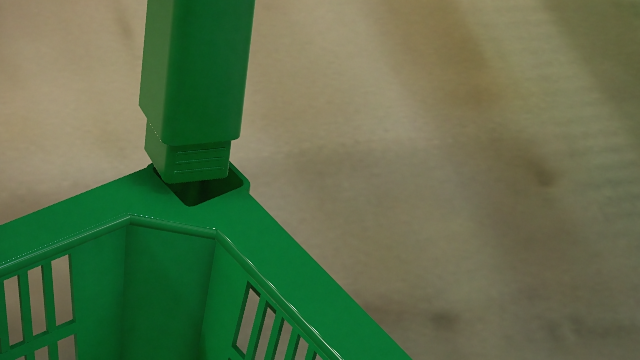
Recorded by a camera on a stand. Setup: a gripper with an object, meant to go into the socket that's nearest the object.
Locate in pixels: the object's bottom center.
[186, 163]
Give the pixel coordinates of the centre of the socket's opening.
[198, 175]
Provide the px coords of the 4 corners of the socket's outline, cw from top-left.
[149, 167], [207, 144], [246, 184], [188, 208]
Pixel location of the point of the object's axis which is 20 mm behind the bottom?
[194, 88]
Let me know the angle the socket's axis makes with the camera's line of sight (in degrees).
48.6
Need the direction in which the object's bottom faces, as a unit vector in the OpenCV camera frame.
[-0.12, 0.85, 0.52]
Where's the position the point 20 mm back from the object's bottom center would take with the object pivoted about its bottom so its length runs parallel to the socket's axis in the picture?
[190, 97]
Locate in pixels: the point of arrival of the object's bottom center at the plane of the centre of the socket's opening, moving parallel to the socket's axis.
[186, 172]
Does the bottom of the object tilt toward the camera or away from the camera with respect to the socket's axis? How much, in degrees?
10.1° toward
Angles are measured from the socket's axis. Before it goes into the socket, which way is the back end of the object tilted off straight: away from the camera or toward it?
The back end is tilted 10.1° away from the camera.
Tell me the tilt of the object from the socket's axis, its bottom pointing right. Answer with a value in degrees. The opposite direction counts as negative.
-1.7
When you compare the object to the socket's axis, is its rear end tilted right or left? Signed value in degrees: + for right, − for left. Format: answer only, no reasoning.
1.7
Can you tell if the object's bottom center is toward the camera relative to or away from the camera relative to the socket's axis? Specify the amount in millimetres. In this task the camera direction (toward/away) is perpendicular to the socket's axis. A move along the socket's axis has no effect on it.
1.1 mm away
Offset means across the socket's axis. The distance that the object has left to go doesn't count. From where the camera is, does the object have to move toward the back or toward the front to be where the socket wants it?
front
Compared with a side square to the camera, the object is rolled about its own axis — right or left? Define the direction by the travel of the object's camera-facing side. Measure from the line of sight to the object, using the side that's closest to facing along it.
Right
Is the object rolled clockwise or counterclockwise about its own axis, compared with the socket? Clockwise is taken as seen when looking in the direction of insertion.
Clockwise
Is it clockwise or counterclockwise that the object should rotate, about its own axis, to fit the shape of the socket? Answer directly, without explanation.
Counterclockwise
